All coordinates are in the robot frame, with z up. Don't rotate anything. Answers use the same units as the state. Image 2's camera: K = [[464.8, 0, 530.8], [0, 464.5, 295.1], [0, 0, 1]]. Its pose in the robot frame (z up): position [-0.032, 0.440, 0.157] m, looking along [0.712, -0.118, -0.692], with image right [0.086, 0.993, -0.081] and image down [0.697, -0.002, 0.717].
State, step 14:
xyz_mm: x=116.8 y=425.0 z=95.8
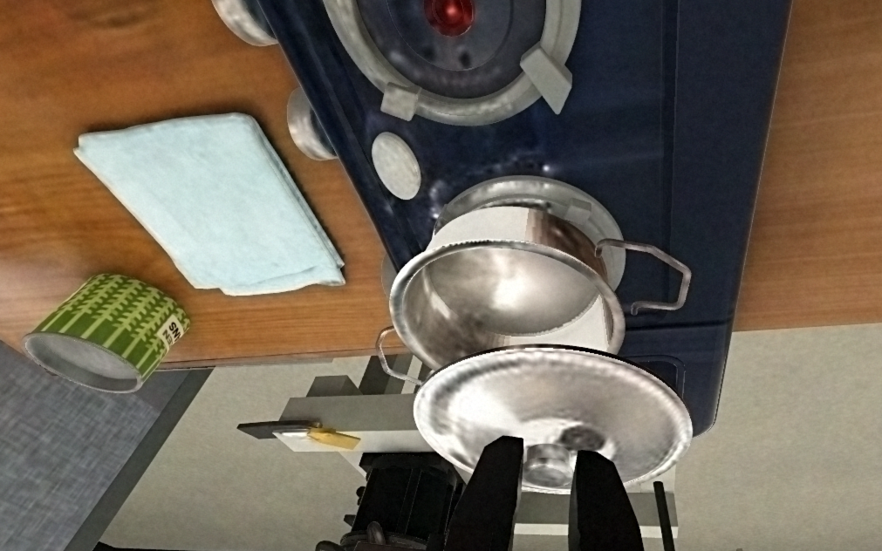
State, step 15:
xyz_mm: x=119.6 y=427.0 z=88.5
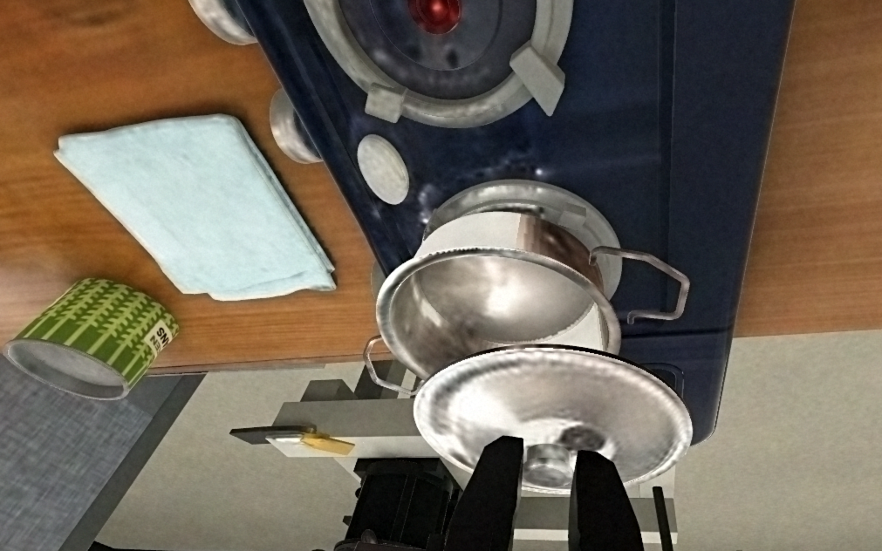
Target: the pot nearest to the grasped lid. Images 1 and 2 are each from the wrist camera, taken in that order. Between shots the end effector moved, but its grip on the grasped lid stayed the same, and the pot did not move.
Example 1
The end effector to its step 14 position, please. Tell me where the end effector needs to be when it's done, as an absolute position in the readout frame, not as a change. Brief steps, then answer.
Now at x=119.6 y=427.0 z=88.5
Move by x=-2.8 y=-2.0 z=7.3
x: 119.6 - 2.8 = 116.8
y: 427.0 - 2.0 = 425.0
z: 88.5 + 7.3 = 95.8
Answer: x=116.8 y=425.0 z=95.8
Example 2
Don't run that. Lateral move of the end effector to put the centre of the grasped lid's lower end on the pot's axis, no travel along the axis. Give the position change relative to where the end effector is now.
x=-12.2 y=-21.7 z=0.0
